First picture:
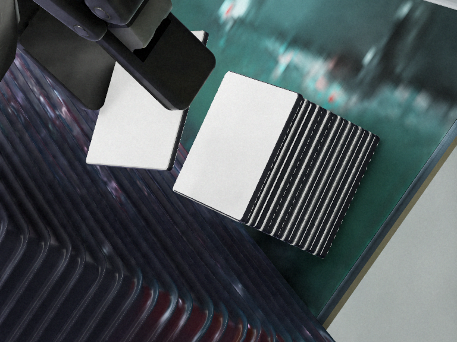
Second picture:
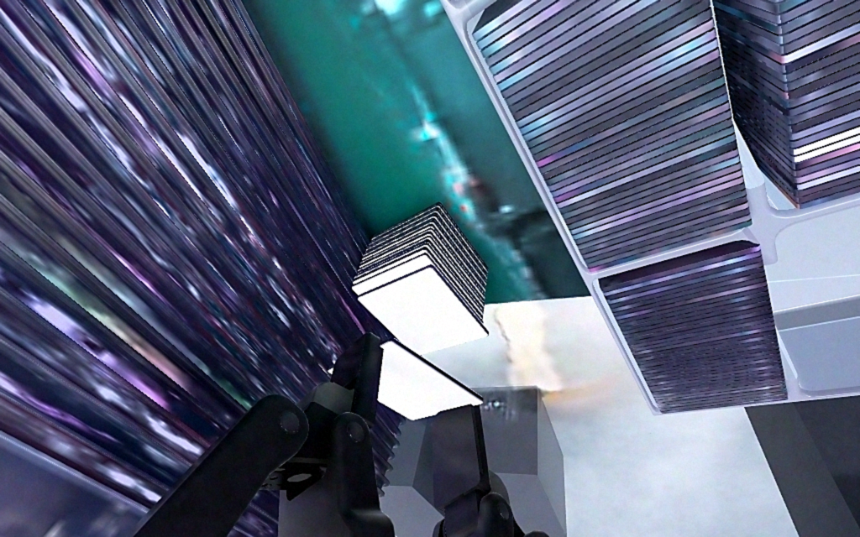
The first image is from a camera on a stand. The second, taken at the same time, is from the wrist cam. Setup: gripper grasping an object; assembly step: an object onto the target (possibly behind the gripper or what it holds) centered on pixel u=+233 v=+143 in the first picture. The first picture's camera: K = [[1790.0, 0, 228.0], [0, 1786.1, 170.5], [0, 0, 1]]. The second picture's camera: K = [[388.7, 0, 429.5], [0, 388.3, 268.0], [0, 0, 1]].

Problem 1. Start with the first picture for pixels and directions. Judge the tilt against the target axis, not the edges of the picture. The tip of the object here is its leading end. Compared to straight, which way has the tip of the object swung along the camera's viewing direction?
Away from the camera

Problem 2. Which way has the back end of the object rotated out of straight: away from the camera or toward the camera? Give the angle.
Toward the camera, 4°

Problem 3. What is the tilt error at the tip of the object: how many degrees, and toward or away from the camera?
4° away from the camera

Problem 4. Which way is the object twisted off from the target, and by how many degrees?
Counterclockwise, 11°

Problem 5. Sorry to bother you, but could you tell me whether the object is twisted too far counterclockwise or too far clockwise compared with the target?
Counterclockwise

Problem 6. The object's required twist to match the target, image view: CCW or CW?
CW

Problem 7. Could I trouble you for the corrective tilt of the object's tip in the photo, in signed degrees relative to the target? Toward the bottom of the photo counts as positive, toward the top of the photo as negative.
+4°
